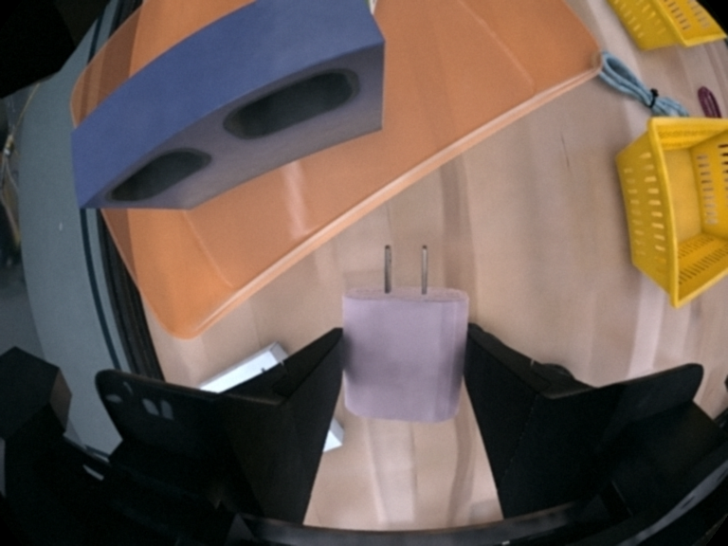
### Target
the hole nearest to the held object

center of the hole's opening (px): [292, 106]
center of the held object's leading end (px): [406, 244]
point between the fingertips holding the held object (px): [403, 345]
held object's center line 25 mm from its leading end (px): [405, 316]
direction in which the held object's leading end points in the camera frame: [0.00, -1.00, -0.10]
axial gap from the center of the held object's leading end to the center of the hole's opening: 61 mm
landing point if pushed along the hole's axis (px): [349, 86]

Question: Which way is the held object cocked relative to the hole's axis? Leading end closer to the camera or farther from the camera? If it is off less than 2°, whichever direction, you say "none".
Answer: farther

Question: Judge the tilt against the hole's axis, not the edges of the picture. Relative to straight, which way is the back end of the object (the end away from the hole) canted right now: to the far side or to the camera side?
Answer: Camera side

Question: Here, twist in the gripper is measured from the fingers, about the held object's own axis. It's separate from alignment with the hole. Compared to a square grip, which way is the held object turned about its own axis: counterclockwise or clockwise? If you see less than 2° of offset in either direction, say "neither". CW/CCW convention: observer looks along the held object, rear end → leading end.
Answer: counterclockwise

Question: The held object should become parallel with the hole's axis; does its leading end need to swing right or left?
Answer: left

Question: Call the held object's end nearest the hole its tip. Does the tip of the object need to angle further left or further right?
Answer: Further left

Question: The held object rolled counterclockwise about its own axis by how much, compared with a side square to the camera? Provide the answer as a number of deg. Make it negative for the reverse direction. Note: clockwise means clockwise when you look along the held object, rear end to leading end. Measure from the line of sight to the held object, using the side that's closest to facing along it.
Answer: 6
